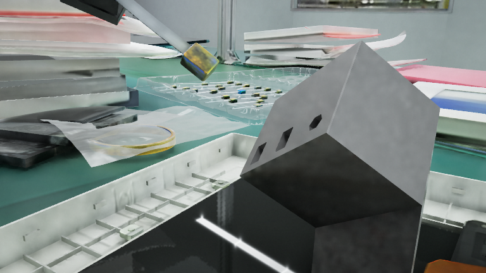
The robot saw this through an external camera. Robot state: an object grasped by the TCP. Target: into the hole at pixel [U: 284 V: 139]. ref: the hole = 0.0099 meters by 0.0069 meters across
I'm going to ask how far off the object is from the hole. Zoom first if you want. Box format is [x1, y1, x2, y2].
[120, 0, 360, 240]
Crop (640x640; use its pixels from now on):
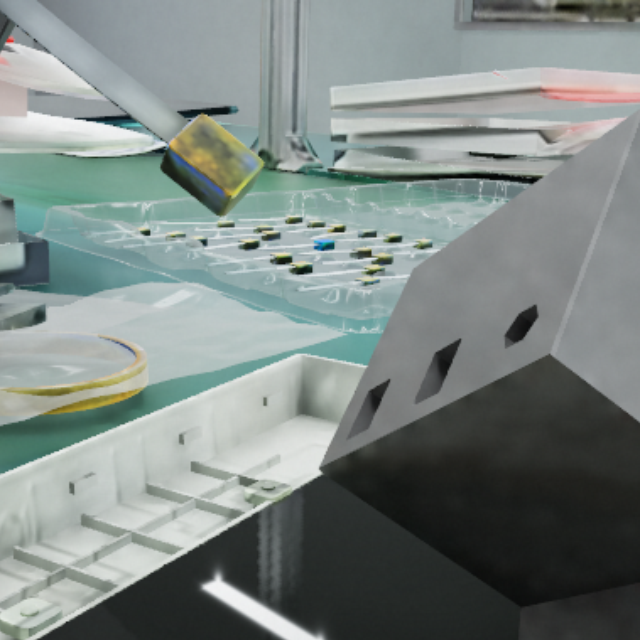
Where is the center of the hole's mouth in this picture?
[437, 371]
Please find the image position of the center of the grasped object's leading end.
[244, 191]
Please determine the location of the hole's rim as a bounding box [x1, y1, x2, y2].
[411, 337, 462, 406]
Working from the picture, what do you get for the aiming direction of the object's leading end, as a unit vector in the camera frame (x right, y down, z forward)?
[0.78, 0.63, 0.02]
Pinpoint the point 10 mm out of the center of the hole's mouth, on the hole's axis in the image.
[381, 331]
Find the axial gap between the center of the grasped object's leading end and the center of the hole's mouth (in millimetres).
35.5 mm
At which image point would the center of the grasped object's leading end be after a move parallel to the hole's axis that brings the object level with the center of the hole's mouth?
[440, 336]
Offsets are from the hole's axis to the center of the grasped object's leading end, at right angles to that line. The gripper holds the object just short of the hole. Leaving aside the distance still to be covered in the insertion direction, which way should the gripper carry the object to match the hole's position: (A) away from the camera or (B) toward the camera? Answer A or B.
B
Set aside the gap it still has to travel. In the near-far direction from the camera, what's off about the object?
It's too far from the camera.
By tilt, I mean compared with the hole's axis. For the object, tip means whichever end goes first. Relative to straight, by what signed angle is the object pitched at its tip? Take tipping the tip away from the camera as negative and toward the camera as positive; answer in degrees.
+14°
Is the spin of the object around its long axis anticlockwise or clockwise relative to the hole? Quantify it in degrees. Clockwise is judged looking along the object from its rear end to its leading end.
clockwise, 1 degree
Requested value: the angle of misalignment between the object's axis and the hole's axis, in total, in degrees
14 degrees
